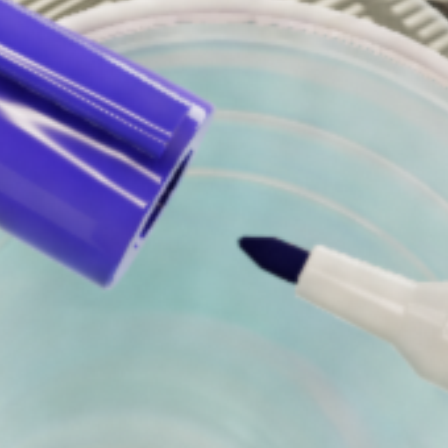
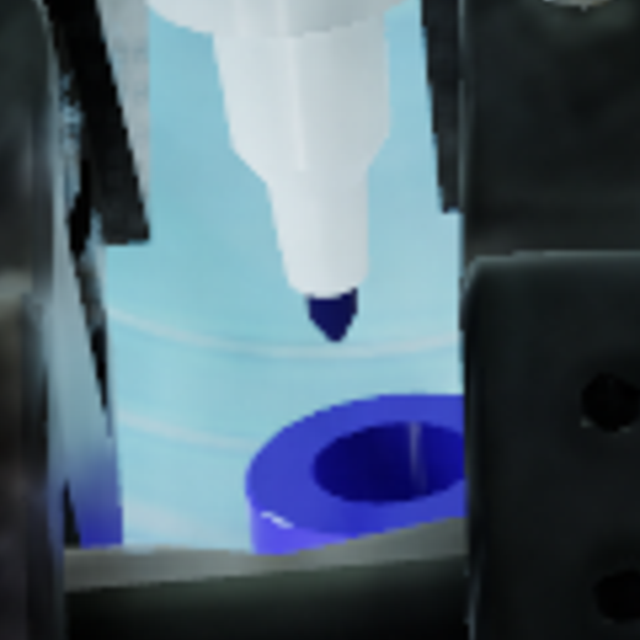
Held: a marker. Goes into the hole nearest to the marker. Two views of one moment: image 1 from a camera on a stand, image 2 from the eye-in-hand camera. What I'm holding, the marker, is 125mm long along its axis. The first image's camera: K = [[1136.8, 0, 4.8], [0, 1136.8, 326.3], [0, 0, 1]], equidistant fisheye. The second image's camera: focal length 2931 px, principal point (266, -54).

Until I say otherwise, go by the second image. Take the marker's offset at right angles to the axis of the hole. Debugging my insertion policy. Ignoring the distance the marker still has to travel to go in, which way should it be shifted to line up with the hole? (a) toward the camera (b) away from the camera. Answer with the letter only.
a

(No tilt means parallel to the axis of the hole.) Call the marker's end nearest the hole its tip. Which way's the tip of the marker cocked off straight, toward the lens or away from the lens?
Away

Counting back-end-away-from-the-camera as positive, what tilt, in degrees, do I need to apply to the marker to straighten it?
10 degrees

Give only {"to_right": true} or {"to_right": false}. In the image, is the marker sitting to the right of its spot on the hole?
{"to_right": false}

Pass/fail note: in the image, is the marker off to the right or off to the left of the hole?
Off to the left

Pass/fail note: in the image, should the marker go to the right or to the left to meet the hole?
To the right
